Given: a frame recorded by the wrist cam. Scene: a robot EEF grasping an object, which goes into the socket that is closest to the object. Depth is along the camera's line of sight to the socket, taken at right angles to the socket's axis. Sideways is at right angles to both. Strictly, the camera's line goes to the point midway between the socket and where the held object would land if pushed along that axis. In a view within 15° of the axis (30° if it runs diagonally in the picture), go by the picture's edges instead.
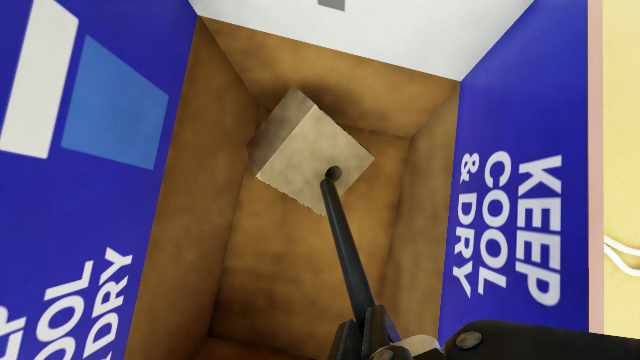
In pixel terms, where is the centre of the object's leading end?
[326, 182]

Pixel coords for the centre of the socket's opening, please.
[333, 174]

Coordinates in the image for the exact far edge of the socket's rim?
[338, 180]

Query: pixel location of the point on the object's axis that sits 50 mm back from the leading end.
[343, 239]

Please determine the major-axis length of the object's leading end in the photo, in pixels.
14 px

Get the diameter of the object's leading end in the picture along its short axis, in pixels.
11 px

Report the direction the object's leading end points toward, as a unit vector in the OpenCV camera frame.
[-0.16, -0.57, 0.81]

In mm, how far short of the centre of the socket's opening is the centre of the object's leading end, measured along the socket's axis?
7.8 mm

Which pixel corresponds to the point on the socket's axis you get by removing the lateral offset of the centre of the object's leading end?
[338, 179]

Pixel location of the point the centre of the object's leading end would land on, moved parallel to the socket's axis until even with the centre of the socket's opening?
[322, 177]

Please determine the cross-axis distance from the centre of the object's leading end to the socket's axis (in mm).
8.1 mm
